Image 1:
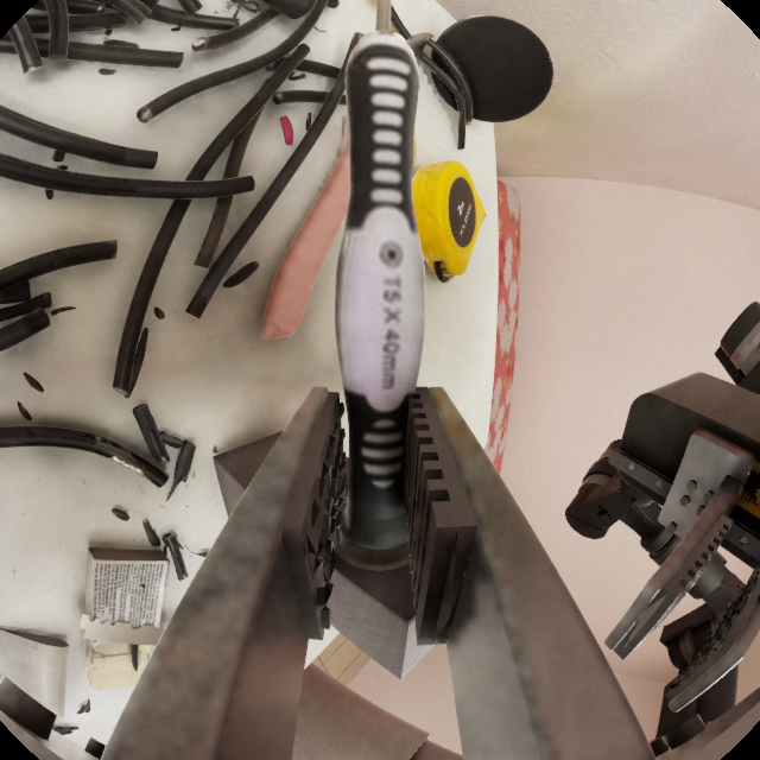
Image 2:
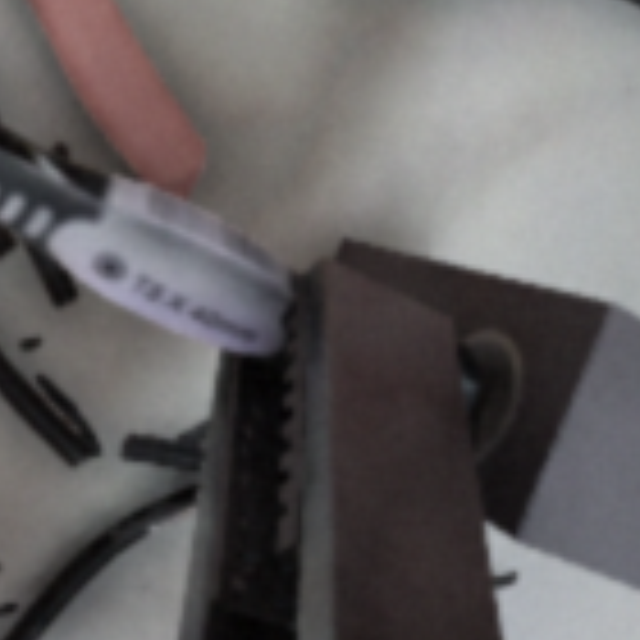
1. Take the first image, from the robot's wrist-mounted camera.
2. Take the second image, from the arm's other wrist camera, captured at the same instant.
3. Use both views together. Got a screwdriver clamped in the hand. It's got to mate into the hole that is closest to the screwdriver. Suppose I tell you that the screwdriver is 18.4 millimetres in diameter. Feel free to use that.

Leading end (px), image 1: (378, 526)
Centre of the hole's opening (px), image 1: (378, 535)
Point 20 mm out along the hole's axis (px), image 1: (379, 467)
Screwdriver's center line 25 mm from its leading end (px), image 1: (379, 428)
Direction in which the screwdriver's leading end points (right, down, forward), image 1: [-0.01, 0.95, 0.30]
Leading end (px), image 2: (445, 399)
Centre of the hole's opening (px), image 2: (469, 397)
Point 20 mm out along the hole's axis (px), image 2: (370, 351)
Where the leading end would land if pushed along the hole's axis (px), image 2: (470, 411)
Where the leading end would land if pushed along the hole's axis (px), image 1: (378, 542)
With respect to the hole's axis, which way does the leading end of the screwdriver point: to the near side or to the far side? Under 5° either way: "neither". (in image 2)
neither
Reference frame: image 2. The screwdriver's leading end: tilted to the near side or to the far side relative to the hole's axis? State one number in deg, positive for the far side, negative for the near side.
-1
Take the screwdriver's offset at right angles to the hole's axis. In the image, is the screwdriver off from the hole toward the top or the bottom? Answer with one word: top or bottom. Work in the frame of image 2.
bottom
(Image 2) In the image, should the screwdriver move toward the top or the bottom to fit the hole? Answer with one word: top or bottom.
top
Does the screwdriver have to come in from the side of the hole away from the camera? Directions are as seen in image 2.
No
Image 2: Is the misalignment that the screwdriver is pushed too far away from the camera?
No
